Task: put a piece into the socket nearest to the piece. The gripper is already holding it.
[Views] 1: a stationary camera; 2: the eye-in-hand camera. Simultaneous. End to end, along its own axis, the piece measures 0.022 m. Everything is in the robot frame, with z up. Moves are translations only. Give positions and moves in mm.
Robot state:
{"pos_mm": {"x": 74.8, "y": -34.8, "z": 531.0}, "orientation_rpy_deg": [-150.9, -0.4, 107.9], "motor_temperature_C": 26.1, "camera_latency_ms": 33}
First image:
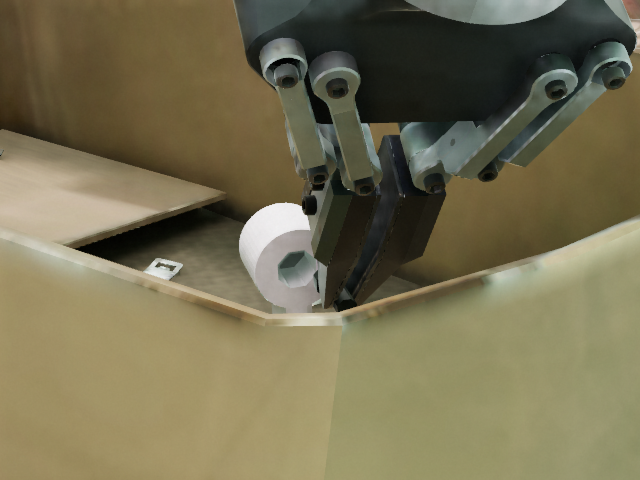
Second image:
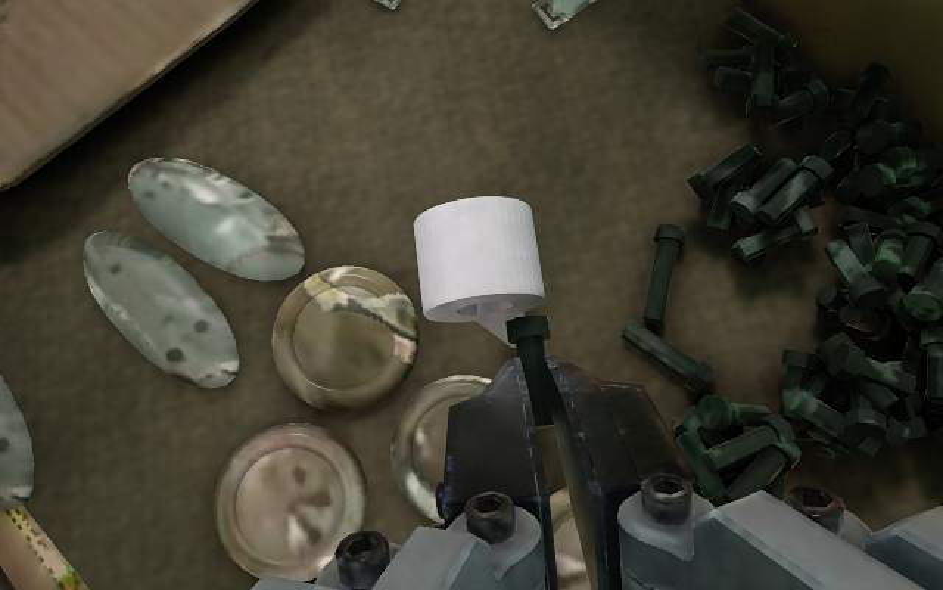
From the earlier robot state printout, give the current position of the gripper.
{"x": 74.8, "y": -34.8, "z": 531.0}
